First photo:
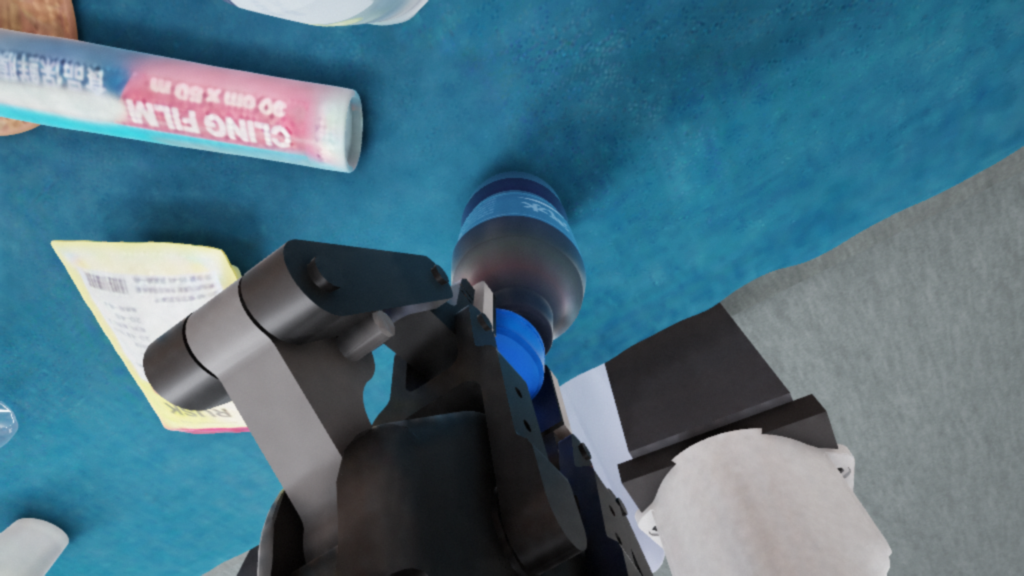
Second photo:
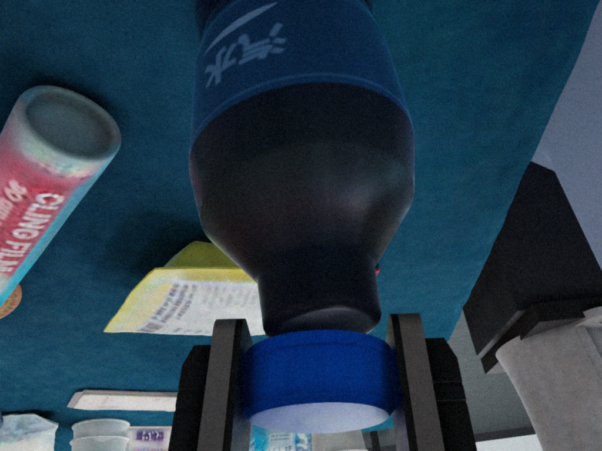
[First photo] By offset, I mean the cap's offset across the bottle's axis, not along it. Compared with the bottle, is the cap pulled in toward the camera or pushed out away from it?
Pushed out
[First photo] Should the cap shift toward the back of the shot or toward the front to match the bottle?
Toward the front
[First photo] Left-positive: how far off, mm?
6.1 mm
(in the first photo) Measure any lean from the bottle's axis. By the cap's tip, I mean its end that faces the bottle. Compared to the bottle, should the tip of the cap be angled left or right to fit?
Left.
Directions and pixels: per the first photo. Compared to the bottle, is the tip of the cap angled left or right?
Right.
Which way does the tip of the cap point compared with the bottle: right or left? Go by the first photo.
Right
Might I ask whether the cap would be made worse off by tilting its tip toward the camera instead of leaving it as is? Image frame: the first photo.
No
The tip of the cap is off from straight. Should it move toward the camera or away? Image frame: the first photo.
toward
